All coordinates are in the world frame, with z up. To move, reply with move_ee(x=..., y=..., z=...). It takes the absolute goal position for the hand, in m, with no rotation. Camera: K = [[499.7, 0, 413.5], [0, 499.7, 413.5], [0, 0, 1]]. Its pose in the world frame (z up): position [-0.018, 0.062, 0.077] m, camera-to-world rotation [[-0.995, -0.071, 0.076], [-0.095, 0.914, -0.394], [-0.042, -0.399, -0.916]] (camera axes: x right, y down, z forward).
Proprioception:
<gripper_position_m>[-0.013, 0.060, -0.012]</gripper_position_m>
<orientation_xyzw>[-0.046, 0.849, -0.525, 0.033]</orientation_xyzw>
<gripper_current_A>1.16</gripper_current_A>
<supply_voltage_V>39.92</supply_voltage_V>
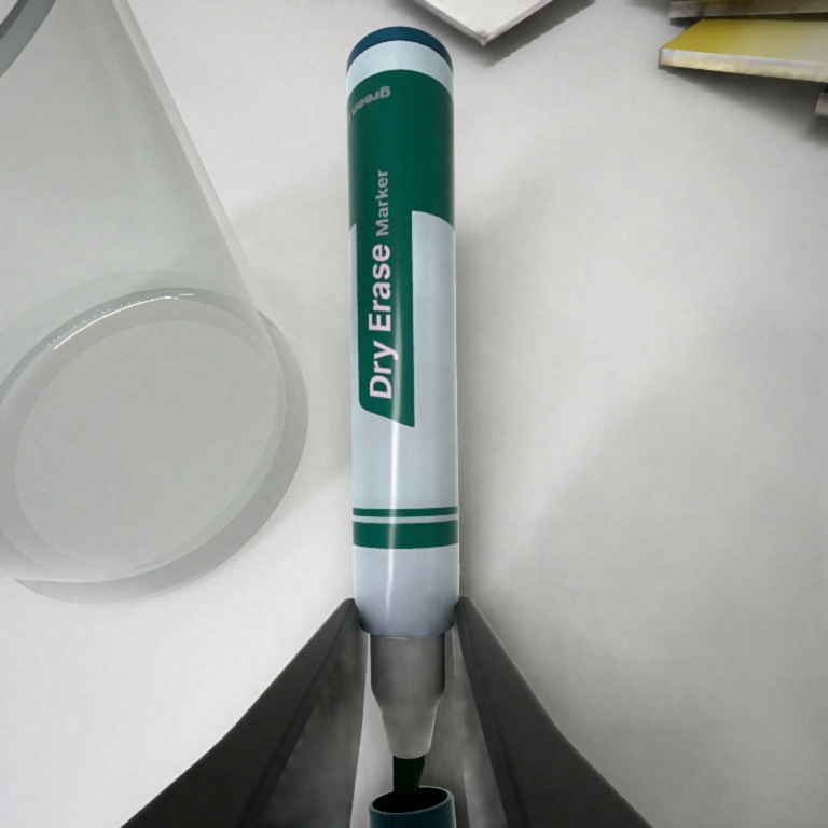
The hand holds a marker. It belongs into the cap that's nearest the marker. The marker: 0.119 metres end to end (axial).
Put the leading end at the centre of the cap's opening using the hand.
move_ee(x=-0.013, y=0.064, z=-0.021)
